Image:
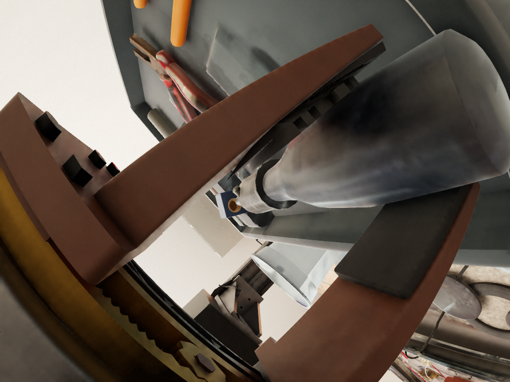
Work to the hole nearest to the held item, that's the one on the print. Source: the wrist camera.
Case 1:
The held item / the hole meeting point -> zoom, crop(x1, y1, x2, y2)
crop(190, 150, 290, 250)
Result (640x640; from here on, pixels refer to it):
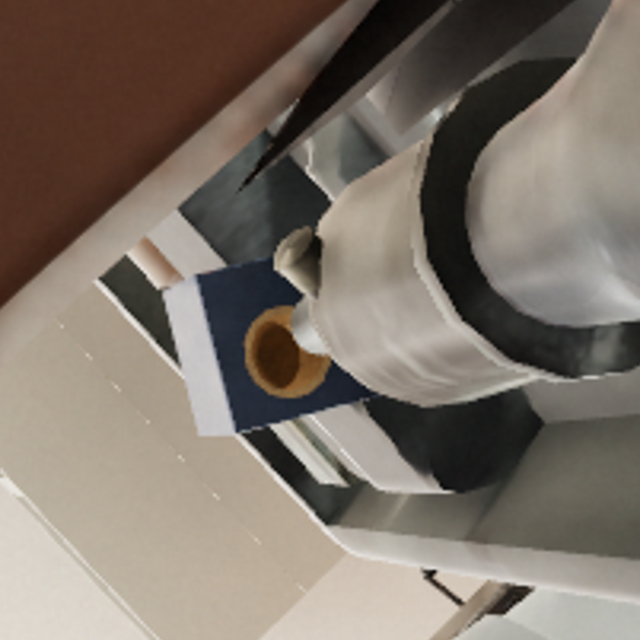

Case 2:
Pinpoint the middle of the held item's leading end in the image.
(319, 324)

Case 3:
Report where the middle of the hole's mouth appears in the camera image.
(287, 352)

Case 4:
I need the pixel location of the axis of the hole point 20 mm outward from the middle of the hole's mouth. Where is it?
(329, 341)

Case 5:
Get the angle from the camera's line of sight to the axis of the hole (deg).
14°

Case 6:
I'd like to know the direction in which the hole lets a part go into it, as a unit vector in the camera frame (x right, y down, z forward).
[-0.31, 0.11, 0.95]

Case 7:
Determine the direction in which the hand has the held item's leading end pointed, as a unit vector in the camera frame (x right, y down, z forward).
[-0.31, 0.13, 0.94]

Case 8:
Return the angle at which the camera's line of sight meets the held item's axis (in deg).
16°

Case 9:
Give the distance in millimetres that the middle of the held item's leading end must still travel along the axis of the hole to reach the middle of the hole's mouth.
Can't tell exactly from nearly end-on: about 0 to 19 mm. A side view would help.

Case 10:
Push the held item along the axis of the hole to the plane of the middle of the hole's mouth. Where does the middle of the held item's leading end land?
(318, 324)

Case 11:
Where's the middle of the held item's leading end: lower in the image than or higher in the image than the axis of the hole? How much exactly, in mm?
higher, 3.4 mm

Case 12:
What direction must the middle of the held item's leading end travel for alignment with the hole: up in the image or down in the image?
down

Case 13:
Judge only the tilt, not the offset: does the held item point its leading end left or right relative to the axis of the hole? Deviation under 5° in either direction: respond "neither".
neither

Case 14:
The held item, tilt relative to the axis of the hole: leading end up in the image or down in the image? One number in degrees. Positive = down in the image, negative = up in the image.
1

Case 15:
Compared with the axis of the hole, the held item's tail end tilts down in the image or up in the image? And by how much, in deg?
up, 1°

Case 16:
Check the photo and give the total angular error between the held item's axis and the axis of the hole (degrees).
1°
